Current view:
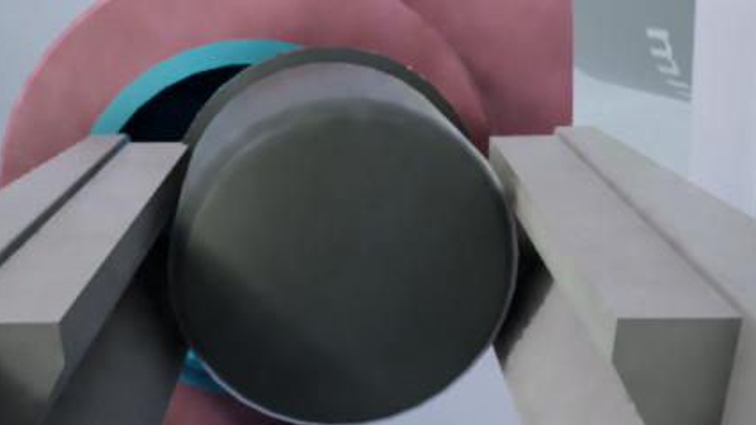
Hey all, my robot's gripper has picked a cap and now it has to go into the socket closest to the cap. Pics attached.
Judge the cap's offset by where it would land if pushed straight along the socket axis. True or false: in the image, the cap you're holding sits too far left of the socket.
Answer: False

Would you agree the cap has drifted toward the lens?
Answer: Yes
